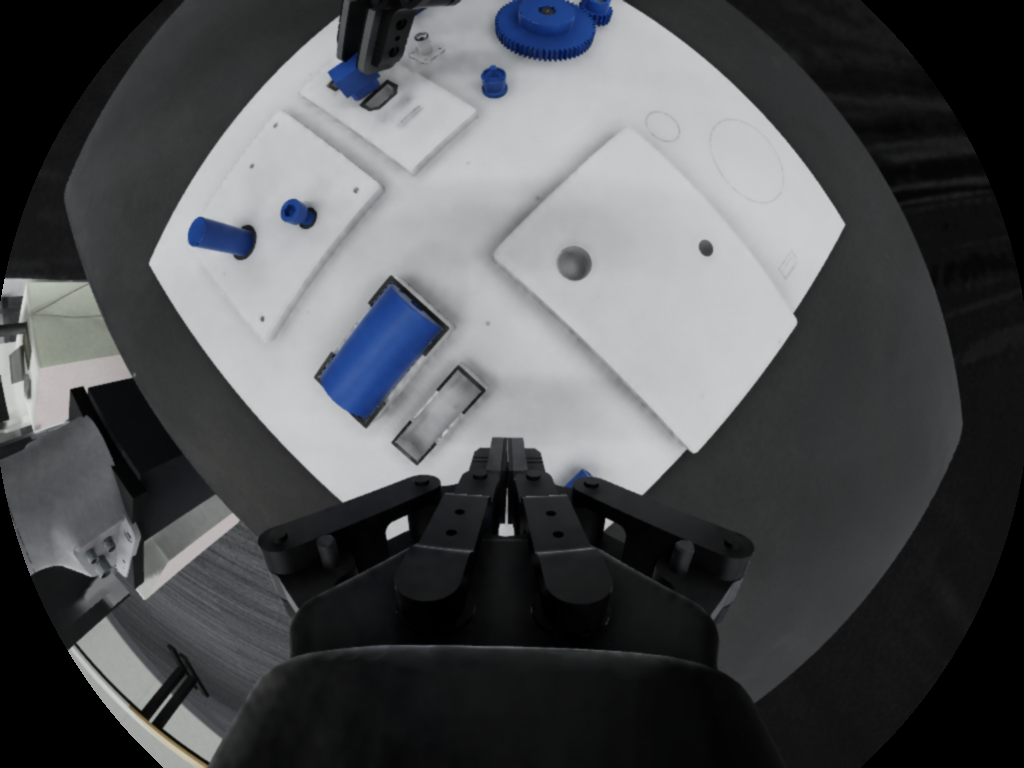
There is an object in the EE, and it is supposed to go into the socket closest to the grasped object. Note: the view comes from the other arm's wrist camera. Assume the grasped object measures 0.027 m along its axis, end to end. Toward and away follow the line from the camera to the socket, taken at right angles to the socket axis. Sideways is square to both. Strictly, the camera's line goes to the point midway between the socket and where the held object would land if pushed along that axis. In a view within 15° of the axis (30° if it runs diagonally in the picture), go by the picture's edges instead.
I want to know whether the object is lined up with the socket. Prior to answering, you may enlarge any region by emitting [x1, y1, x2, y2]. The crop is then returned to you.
[320, 30, 420, 130]
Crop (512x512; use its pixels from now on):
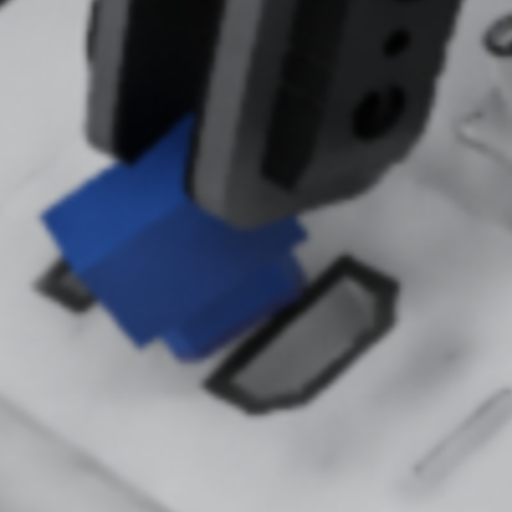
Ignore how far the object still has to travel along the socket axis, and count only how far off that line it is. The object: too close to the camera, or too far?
Too far
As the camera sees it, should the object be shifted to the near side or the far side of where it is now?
the near side
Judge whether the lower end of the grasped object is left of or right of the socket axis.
left
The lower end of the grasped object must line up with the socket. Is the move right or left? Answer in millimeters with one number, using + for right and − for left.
5.0
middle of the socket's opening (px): [309, 340]
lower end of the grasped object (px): [237, 310]
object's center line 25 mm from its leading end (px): [150, 192]
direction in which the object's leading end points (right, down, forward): [0.01, -0.20, 0.98]
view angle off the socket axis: 42°
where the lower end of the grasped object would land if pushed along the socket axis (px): [260, 346]
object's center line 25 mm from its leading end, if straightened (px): [154, 184]
